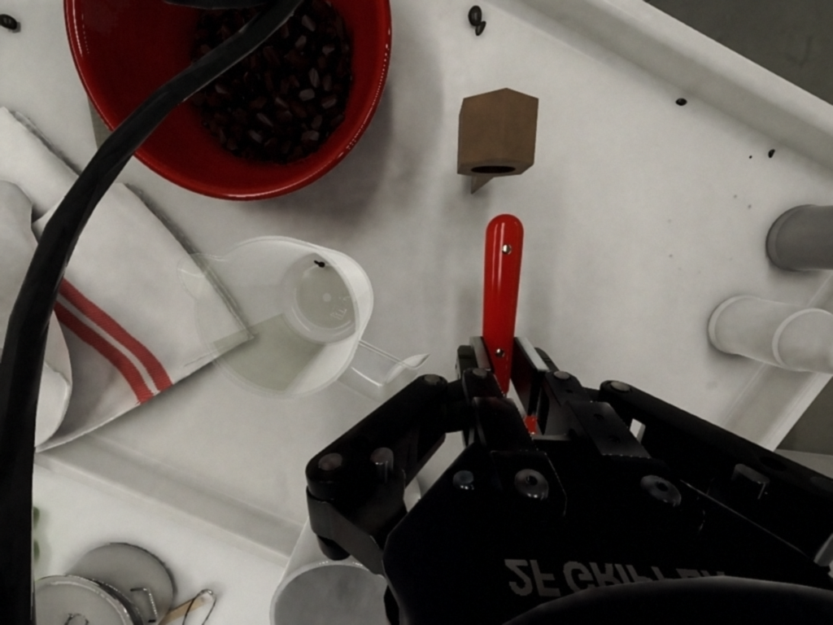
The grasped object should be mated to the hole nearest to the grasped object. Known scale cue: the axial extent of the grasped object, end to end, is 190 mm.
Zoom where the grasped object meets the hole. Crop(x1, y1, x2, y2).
crop(380, 100, 630, 350)
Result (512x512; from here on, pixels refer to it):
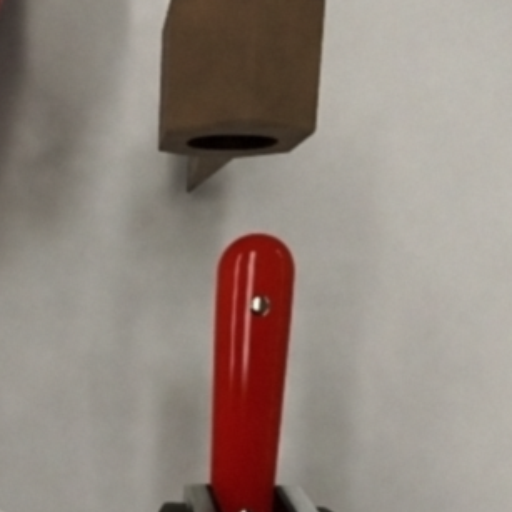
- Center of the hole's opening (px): (231, 142)
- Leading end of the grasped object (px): (258, 233)
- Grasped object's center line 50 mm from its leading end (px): (244, 449)
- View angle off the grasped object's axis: 81 degrees
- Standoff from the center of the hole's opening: 2.10 cm
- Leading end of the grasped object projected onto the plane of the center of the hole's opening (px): (263, 135)
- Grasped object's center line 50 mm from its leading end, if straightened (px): (244, 447)
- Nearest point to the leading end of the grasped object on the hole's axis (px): (227, 236)
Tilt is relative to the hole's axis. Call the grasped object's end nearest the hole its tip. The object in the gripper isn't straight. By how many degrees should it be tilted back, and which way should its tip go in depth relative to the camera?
3°, tip toward the camera
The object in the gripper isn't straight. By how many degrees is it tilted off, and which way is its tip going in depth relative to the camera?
3°, tip away from the camera
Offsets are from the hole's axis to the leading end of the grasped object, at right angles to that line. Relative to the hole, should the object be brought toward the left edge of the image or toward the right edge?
It should be brought toward the left edge.
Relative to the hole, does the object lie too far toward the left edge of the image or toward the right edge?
It lies too far toward the right edge.
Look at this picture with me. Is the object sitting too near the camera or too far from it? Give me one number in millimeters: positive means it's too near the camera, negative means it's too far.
+5.2 mm
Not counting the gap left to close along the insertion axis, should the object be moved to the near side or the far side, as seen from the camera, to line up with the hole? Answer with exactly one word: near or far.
far
